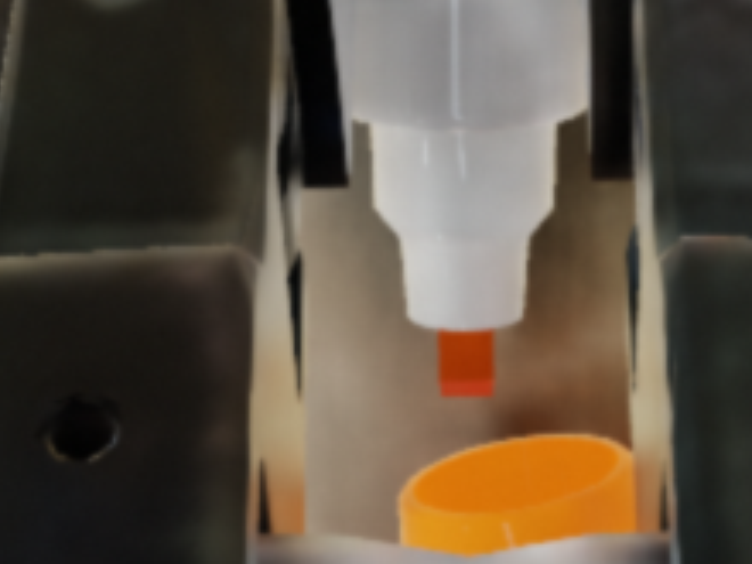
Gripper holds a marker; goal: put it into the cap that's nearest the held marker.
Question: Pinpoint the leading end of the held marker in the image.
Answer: x=466, y=403

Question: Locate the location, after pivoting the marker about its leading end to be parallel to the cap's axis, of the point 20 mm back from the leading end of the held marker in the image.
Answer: x=411, y=95

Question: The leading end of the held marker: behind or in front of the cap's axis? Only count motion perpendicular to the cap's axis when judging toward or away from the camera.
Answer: Behind

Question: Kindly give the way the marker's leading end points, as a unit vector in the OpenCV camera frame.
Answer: [0.01, 1.00, 0.07]

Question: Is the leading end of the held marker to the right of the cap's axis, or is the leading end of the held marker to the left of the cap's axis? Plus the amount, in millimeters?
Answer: Left, 2.3 mm

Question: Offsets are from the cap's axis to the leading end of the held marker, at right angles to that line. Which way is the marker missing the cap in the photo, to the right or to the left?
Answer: It's missing it to the left.

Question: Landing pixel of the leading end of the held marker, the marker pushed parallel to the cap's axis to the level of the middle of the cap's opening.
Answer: x=477, y=464

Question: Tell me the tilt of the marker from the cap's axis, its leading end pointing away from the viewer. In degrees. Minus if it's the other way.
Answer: 1

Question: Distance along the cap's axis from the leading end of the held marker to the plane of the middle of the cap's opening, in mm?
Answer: 4.0 mm

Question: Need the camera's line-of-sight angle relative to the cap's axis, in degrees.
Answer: 72°

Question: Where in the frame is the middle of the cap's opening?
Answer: x=515, y=474

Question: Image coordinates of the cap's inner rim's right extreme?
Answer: x=618, y=456
